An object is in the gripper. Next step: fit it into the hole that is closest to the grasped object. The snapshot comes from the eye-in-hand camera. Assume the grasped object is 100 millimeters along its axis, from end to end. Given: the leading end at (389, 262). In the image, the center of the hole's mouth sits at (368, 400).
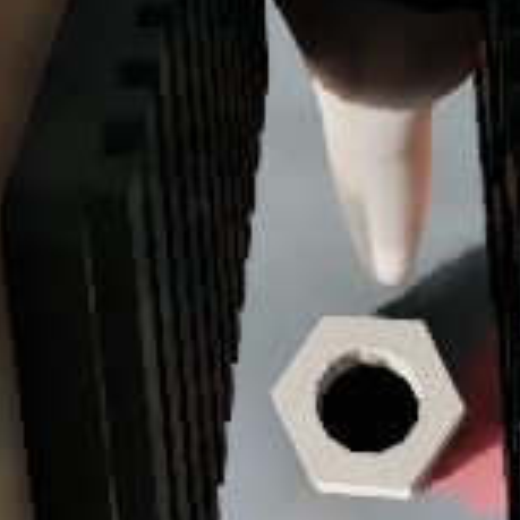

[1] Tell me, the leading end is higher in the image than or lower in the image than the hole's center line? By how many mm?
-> 9.7 mm higher

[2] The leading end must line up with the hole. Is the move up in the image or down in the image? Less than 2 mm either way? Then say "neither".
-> Down

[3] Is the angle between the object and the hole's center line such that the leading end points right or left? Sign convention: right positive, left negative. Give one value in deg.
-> 0

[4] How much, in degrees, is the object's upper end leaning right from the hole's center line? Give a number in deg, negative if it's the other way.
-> 0

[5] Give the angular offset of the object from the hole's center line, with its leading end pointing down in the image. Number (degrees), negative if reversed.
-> 0

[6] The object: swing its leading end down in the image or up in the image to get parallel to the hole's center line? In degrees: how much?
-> 0°

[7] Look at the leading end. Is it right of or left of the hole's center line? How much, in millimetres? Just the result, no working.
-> 1.9 mm right

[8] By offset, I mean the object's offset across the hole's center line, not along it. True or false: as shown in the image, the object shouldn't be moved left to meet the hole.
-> False
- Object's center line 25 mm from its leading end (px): (385, 214)
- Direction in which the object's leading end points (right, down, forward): [0.02, 0.09, 1.00]

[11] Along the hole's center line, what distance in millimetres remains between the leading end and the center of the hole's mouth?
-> Hard to tell when looking along the axis: about 14 to 35 mm. A side view would help.
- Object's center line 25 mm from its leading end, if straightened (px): (388, 212)
